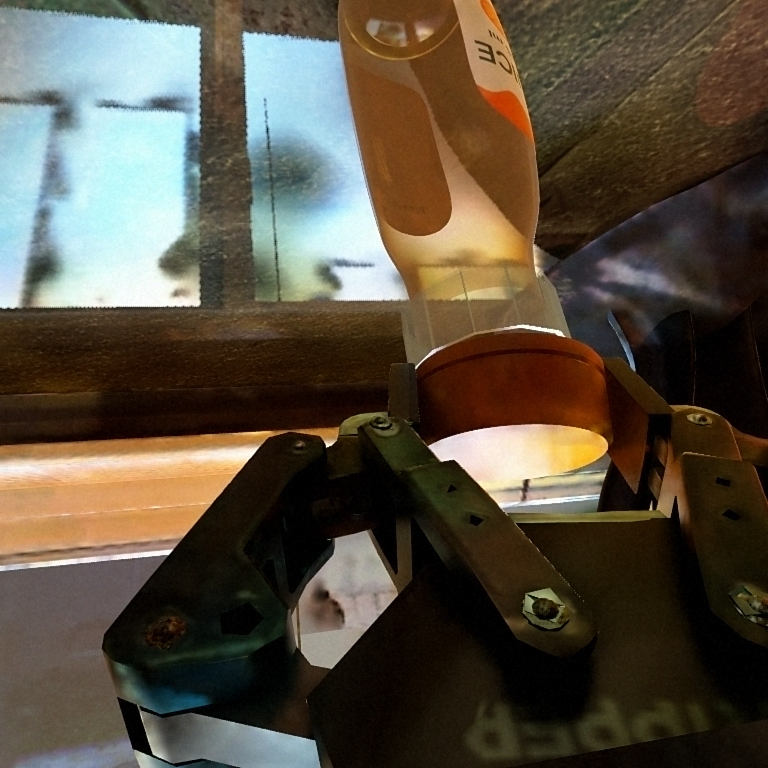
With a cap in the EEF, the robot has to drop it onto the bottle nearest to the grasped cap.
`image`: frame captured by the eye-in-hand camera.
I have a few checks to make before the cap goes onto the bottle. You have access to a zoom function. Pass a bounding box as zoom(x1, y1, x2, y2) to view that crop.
zoom(340, 230, 640, 530)
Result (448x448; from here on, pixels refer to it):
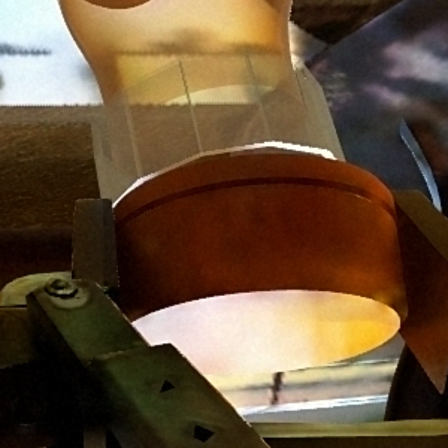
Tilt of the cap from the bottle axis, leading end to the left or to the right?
right
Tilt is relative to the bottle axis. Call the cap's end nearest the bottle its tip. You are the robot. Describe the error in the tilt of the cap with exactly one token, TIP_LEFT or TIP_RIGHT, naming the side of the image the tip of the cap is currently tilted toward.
TIP_RIGHT
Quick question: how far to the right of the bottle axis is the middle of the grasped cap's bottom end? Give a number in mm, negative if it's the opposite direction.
3.1
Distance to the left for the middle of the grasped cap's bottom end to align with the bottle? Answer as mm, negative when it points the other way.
3.1
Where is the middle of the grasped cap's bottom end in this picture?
[244, 221]
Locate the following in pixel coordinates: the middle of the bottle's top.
[224, 208]
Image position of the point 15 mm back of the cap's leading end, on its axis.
[251, 293]
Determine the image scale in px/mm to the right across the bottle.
5.2
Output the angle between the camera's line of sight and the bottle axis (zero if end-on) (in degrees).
65°
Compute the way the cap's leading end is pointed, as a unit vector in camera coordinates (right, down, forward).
[0.00, -0.90, 0.43]
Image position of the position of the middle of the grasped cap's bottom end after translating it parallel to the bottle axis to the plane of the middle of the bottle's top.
[240, 203]
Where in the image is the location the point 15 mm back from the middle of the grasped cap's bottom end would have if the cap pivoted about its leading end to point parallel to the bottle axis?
[262, 292]
